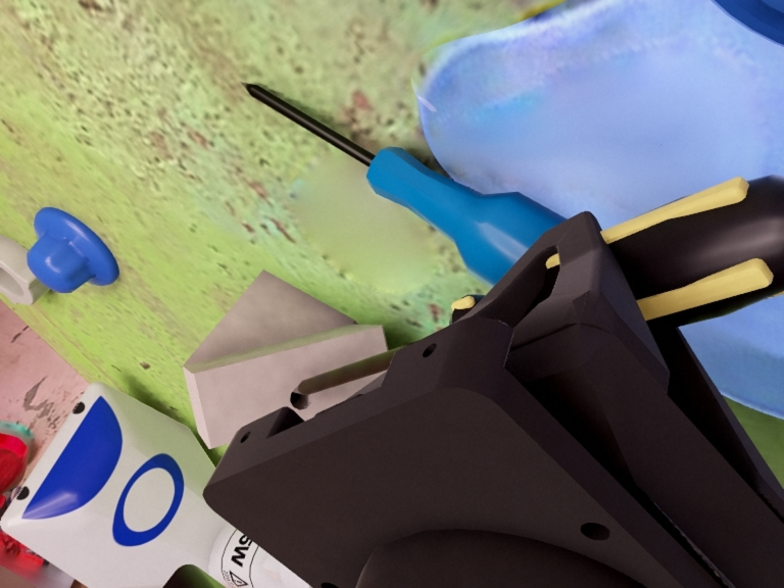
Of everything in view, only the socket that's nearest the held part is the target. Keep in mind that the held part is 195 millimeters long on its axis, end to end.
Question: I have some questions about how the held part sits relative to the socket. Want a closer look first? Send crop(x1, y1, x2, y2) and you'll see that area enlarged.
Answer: crop(220, 340, 330, 450)
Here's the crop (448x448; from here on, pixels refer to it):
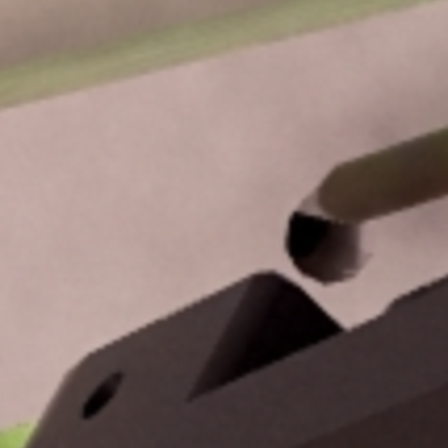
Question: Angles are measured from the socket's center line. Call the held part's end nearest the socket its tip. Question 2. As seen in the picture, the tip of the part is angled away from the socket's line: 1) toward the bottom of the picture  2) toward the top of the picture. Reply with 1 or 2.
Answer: 1
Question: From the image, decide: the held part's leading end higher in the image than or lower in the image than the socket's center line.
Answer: Higher
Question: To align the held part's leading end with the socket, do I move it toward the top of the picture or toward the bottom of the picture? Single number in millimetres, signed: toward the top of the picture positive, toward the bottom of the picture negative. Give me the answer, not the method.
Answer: -3
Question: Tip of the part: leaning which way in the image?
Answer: Left
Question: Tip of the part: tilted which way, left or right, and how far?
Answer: 19° to the left
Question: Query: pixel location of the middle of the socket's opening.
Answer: [330, 237]
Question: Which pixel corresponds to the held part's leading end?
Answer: [295, 211]
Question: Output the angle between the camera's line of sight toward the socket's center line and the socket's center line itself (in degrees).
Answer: 14 degrees
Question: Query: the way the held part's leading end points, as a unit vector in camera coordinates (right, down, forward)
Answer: [-0.62, 0.26, 0.74]
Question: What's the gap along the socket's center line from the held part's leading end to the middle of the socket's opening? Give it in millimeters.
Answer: Unclear when looking along the axis: probably 0 to 15 mm. A look from the side would settle it.
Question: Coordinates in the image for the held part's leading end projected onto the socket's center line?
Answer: [345, 243]
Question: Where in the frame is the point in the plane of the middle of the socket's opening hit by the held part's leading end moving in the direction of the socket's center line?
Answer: [282, 205]
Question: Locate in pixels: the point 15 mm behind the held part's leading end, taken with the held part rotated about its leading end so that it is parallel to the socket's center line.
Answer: [331, 227]
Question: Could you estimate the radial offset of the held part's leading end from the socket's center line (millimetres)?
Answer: 6 mm
